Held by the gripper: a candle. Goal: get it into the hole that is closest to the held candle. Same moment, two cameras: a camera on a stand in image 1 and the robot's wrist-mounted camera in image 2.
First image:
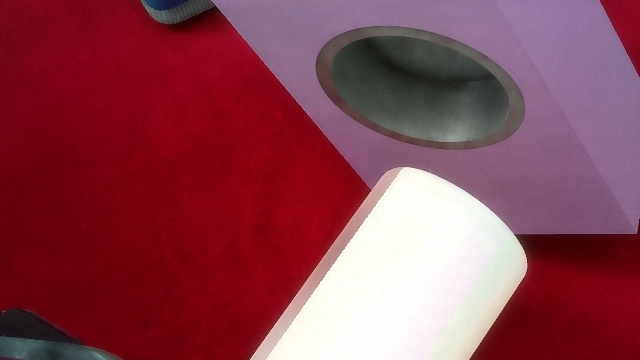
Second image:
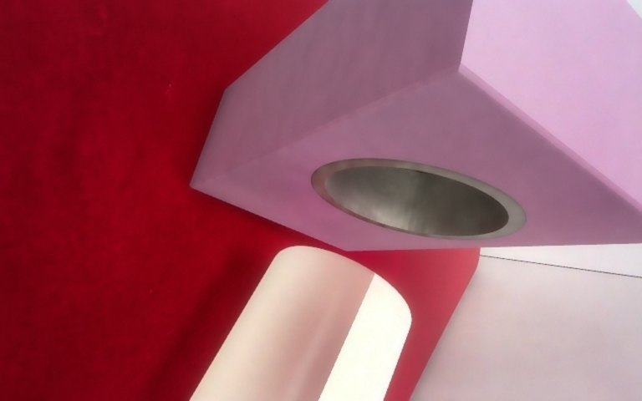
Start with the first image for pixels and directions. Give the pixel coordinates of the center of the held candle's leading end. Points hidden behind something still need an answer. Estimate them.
(455, 221)

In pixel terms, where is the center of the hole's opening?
(419, 91)

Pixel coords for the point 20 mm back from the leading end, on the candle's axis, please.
(417, 276)

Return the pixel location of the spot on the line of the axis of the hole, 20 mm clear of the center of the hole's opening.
(402, 152)

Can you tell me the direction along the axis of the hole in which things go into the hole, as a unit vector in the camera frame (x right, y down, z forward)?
[0.27, -0.85, 0.45]

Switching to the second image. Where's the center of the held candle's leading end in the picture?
(342, 289)

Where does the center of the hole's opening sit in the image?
(412, 206)

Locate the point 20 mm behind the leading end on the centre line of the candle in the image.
(315, 345)

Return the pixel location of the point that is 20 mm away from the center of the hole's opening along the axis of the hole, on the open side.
(397, 274)

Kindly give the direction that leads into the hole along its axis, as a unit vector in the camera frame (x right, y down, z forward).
[0.26, -0.92, 0.29]

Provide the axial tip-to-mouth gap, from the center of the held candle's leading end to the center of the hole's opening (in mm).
24.6

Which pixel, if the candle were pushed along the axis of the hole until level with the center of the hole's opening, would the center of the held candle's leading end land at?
(359, 219)

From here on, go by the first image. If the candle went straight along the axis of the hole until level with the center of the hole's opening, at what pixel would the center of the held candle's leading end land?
(474, 148)

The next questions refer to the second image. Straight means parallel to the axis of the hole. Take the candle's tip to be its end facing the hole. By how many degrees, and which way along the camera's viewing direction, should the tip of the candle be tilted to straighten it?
16° toward the camera

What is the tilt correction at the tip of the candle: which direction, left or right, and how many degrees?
Left, 10°

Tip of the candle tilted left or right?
Right

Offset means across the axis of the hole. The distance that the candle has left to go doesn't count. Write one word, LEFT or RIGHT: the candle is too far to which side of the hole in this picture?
LEFT

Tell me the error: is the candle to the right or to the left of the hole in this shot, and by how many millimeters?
To the left, 14.8 millimeters

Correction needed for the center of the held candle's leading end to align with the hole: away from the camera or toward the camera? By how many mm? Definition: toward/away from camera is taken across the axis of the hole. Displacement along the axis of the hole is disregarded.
26.0 mm toward

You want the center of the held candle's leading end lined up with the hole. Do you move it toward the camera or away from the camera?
toward

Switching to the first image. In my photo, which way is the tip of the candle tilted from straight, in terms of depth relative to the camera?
Toward the camera

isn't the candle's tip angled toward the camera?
yes

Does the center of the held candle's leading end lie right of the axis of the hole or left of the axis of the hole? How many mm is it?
19.3 mm right

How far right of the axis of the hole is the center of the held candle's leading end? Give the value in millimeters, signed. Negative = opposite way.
19.3
